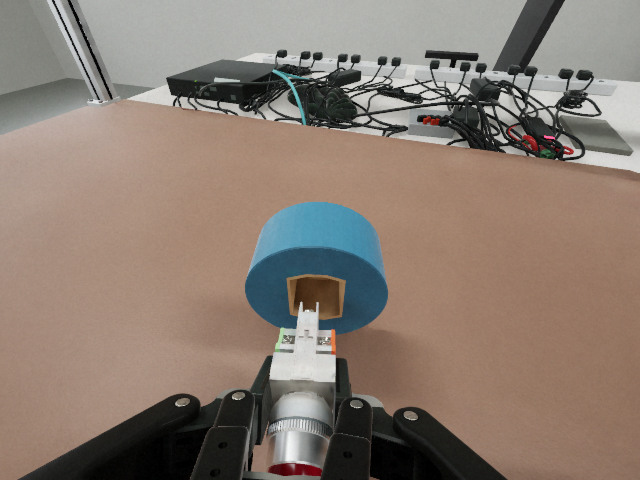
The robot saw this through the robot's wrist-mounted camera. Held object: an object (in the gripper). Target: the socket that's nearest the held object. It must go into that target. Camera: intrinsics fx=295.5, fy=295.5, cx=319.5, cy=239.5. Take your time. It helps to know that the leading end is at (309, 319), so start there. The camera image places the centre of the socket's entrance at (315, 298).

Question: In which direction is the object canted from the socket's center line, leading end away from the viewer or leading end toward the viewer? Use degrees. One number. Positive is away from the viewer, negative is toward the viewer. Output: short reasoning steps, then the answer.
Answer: Leading end at (309, 319)
50 mm back along its center line: (302, 404)
If it were straight, that would be at (302, 409)
The difference has a component of 4.0 px toward the viewer
At about 0.78 px/mm, that's 4.0 / 0.78 = 5.1 mm
Its tail end leans asin(5.1 / 50) = 6° that way, so its leading end points away from the viewer
So: 6
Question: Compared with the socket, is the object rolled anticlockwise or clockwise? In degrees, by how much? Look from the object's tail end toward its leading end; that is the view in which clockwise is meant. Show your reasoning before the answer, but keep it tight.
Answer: Across its leading end, its midline runs from (301, 319) to (318, 320)
Matched to the socket, that would run from (301, 319) to (318, 320)
So it's rolled about 0°
So: 0°
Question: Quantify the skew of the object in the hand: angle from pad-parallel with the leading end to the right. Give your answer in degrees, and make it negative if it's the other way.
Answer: -1
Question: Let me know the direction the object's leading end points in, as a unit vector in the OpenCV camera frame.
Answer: [0.04, -0.58, 0.81]
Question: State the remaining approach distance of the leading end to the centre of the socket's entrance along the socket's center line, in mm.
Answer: 16.5 mm
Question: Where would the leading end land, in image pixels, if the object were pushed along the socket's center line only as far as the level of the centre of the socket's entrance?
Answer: (311, 298)
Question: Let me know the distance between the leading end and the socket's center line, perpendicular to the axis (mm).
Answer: 2.8
